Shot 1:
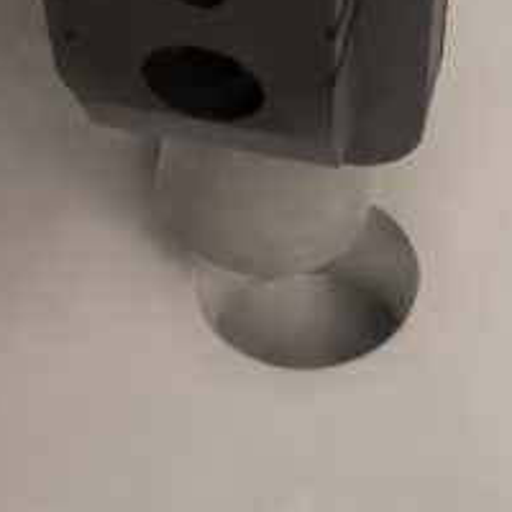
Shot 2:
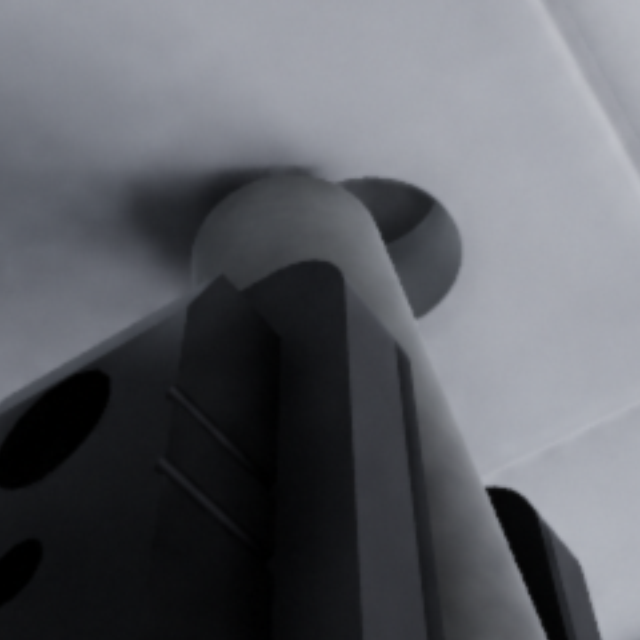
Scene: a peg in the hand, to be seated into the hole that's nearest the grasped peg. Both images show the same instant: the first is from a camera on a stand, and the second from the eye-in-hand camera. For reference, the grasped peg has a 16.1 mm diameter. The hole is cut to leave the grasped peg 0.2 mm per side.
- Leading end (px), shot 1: [264, 193]
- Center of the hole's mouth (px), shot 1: [308, 274]
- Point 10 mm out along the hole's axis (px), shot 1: [308, 204]
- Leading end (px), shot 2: [287, 258]
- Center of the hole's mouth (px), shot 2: [366, 260]
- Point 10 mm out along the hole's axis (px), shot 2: [375, 331]
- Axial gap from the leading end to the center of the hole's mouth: 0.21 cm
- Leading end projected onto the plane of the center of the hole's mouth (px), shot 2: [287, 244]
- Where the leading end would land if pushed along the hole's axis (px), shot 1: [265, 207]

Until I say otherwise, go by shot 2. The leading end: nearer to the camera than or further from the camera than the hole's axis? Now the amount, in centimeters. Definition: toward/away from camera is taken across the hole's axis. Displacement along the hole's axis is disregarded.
Nearer, 0.23 cm

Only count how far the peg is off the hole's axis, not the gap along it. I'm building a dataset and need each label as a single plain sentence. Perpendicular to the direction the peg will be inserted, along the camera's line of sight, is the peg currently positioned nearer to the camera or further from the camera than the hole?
It is positioned nearer to the camera.

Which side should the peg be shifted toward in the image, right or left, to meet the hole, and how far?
Right, 6.8 mm

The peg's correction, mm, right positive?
6.8 mm

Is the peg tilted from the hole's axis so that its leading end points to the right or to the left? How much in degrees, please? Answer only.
Left, 7.0 degrees

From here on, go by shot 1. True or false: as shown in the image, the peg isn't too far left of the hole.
False

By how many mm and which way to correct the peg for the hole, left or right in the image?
3.2 mm right
